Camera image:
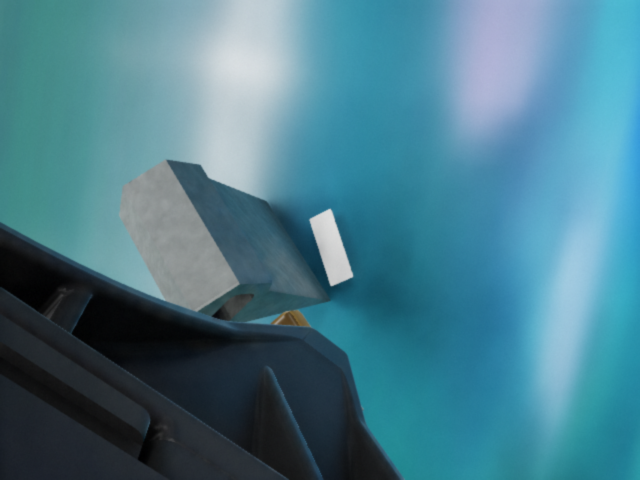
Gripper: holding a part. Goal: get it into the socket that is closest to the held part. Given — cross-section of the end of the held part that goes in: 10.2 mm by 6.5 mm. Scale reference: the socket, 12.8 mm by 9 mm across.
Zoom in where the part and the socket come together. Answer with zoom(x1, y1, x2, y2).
zoom(140, 210, 340, 410)
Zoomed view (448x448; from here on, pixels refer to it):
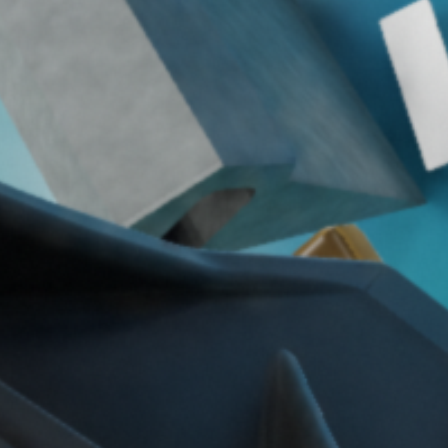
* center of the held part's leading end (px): x=310, y=246
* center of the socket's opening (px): x=200, y=224
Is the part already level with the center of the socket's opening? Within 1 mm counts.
no
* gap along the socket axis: 9.3 mm
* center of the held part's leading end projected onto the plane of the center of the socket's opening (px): x=266, y=174
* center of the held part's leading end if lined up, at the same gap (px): x=242, y=296
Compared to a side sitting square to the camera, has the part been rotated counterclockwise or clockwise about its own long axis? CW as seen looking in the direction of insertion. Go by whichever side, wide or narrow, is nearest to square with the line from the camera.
counterclockwise
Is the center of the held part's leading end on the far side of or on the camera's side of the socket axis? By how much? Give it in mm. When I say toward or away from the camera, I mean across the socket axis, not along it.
2.7 mm to the camera's side
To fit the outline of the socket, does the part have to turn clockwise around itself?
no
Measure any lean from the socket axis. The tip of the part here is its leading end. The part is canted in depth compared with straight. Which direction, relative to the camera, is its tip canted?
Toward the camera
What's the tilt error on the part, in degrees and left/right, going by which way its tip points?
2° left
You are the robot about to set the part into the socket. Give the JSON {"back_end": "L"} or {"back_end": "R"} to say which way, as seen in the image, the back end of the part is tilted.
{"back_end": "R"}
